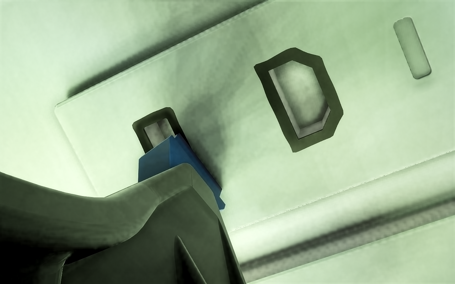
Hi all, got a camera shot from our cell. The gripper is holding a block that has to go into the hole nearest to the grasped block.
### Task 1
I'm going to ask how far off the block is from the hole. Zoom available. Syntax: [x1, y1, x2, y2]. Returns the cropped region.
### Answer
[100, 80, 280, 260]
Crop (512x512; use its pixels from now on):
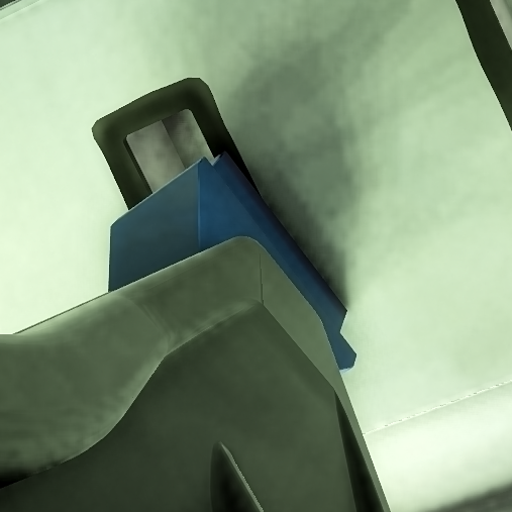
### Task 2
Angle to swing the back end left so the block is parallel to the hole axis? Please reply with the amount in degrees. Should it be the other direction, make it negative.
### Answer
+4
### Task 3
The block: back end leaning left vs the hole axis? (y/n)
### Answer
No
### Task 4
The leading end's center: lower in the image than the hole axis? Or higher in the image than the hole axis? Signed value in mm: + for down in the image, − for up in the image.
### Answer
+3
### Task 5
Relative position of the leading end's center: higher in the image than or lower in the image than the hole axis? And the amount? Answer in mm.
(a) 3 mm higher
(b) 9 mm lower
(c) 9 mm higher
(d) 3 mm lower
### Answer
d
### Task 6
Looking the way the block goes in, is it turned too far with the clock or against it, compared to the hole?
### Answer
Against it
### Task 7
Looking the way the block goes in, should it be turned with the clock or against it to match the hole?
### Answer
With it
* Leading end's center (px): [259, 251]
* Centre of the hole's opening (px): [201, 217]
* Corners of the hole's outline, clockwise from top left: [120, 137], [190, 106], [282, 296], [212, 324]
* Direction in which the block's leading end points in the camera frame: [0.11, -0.27, 0.96]
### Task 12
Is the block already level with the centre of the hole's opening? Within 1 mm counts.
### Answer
Yes
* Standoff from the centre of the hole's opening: 1 mm
